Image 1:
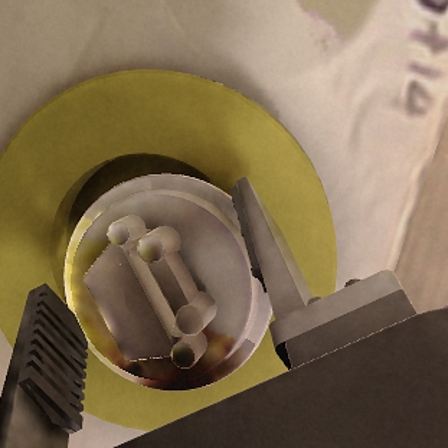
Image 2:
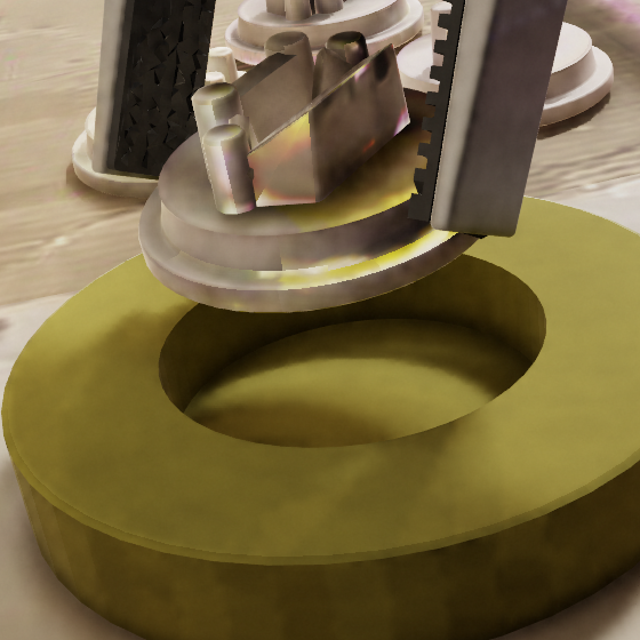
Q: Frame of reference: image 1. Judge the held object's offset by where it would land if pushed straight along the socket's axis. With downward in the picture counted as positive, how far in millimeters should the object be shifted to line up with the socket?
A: -2.9 mm
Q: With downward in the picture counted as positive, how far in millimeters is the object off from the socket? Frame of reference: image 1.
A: +2.9 mm
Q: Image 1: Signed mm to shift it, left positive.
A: 12.3 mm
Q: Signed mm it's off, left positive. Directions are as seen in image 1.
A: -12.3 mm
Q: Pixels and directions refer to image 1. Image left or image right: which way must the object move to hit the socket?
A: Image left
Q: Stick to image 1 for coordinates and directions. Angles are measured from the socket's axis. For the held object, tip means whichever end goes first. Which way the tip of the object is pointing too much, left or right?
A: It points too much to the right.
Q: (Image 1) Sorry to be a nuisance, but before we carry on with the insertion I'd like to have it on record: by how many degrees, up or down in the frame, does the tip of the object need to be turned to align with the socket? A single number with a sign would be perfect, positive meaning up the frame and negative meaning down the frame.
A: +4°
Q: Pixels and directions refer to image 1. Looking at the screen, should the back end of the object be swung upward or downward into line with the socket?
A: downward
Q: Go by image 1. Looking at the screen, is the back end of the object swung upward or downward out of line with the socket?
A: upward
